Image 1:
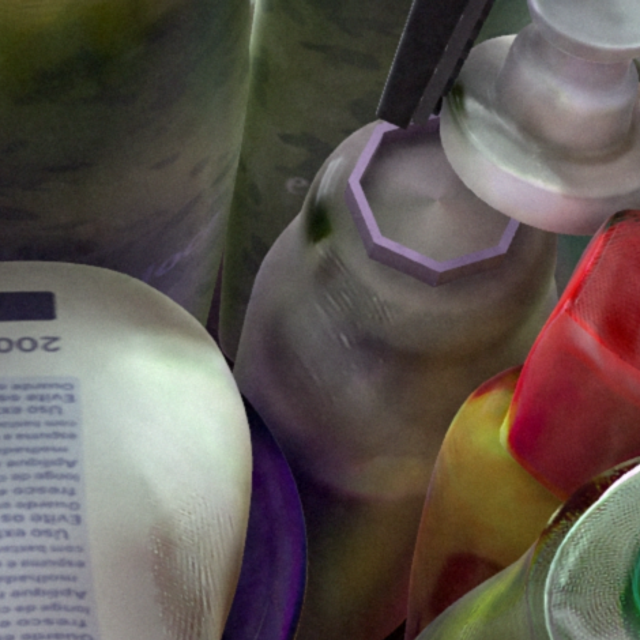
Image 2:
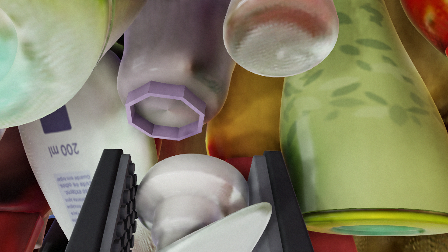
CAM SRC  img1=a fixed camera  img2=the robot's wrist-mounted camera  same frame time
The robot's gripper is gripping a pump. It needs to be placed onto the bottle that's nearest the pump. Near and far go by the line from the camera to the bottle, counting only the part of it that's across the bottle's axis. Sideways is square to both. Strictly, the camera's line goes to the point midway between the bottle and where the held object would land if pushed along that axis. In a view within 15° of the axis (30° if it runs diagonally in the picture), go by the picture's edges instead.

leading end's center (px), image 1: (548, 154)
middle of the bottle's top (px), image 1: (440, 187)
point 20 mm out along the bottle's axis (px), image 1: (465, 120)
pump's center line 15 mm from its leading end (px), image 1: (583, 71)
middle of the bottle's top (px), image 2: (165, 119)
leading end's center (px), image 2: (195, 192)
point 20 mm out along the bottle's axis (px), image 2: (154, 175)
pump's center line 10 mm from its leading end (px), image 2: (192, 220)
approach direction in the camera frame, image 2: [0.04, -0.82, 0.57]
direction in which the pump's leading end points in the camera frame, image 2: [0.01, -0.58, 0.82]
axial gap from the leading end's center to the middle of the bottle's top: 23 mm
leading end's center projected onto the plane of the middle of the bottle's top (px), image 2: (202, 126)
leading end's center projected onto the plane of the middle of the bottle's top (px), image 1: (514, 231)

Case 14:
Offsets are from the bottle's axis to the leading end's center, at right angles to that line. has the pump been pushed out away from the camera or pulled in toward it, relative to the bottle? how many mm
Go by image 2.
pushed out away from the camera, 1 mm

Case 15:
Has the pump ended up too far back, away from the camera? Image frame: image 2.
Yes

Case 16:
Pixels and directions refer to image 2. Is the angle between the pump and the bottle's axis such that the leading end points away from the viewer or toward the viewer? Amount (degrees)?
20° away

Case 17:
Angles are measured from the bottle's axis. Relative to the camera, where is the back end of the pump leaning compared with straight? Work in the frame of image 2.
Toward the camera

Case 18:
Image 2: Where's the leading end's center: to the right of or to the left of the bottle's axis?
right

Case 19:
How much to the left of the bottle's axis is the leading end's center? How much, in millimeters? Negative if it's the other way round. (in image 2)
-12

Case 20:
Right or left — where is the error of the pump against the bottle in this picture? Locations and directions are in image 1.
Right
